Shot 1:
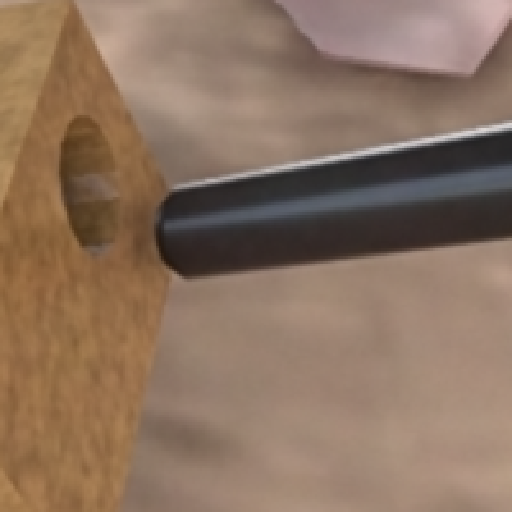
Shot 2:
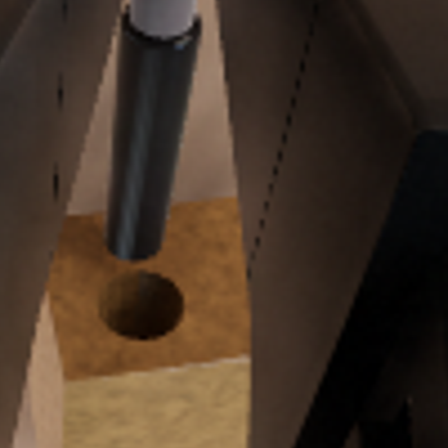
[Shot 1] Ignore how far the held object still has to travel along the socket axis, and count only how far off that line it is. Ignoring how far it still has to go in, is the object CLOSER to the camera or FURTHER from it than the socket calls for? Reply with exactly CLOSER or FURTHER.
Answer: FURTHER
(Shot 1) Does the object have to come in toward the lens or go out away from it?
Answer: in
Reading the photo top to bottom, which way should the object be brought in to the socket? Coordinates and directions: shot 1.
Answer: Toward the top
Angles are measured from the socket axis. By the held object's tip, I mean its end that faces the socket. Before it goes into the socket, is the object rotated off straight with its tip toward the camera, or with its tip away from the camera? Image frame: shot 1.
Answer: It's rotated with its tip away from the camera.
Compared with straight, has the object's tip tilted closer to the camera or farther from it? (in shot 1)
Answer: Farther from the camera.
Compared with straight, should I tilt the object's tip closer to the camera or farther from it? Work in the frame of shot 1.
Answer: Closer to the camera.
